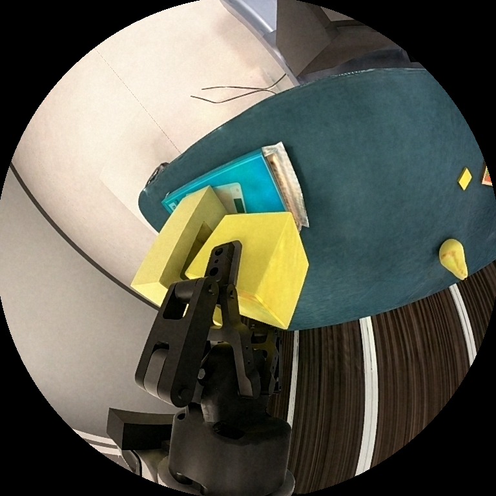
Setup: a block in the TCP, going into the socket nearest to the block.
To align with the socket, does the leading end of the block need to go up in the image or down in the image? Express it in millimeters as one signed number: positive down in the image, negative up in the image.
0.2

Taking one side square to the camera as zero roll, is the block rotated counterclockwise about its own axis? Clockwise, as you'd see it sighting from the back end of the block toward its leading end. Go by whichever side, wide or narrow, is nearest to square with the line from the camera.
no

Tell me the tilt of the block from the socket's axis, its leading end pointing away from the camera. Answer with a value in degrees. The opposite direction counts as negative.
13.4

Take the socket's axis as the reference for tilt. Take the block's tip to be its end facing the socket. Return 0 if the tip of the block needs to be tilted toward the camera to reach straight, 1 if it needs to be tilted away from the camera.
0
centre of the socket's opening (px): (214, 267)
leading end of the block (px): (225, 264)
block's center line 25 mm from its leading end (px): (245, 268)
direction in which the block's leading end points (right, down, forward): [-0.80, -0.06, 0.59]
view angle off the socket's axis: 54.7°
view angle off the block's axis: 47.1°
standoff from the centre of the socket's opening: 14.7 mm
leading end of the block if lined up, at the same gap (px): (225, 265)
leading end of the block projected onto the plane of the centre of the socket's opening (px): (213, 267)
